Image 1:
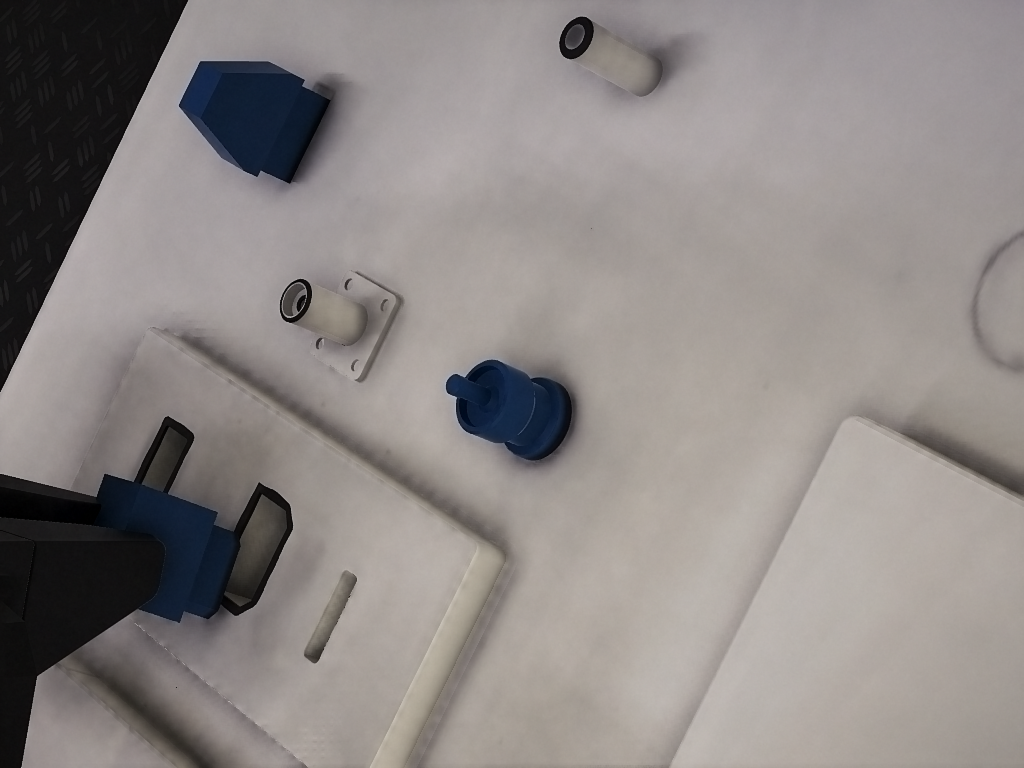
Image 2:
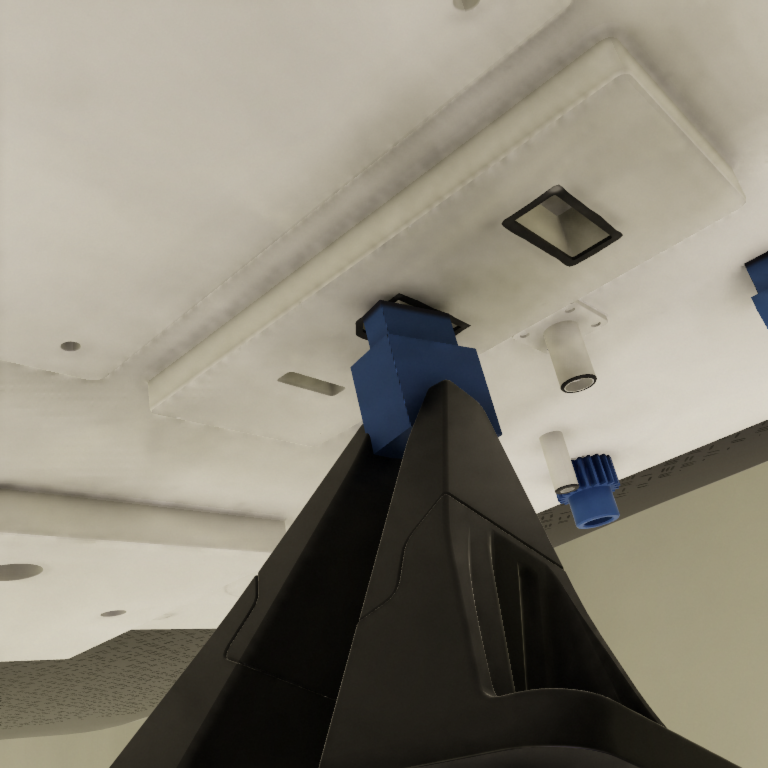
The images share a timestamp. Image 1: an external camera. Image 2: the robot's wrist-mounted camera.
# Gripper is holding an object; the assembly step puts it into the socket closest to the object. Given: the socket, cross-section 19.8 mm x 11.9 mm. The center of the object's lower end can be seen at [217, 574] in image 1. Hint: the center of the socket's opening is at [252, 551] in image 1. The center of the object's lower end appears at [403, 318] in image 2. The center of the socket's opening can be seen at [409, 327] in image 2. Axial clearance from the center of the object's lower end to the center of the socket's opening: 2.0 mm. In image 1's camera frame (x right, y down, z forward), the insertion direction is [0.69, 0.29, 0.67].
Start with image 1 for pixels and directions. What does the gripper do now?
Roll the object 12.4 deg clockwise, as seen from its back end. Shift the object 6.0 mm toward the top of the picture and 5.3 mm toward the viewer. Then push it straight in.

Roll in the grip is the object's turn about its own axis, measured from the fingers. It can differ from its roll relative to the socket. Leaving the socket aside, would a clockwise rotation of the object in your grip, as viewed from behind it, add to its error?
No

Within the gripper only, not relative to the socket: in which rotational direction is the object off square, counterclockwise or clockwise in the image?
Counterclockwise
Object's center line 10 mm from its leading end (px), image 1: [175, 559]
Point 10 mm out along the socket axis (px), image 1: [211, 537]
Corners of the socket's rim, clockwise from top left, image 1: [259, 491], [293, 515], [245, 612], [212, 587]
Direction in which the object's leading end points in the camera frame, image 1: [0.69, 0.31, 0.65]
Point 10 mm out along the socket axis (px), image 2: [419, 371]
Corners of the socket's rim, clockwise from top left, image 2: [353, 329], [398, 299], [461, 327], [418, 352]
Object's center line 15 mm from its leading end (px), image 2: [421, 387]
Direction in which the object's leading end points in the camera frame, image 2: [-0.22, -0.87, 0.44]
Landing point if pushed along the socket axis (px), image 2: [401, 309]
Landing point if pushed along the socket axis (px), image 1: [225, 577]

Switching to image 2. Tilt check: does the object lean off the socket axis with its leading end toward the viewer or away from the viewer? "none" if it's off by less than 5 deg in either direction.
none

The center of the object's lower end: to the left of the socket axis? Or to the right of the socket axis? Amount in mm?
Left, 0.6 mm
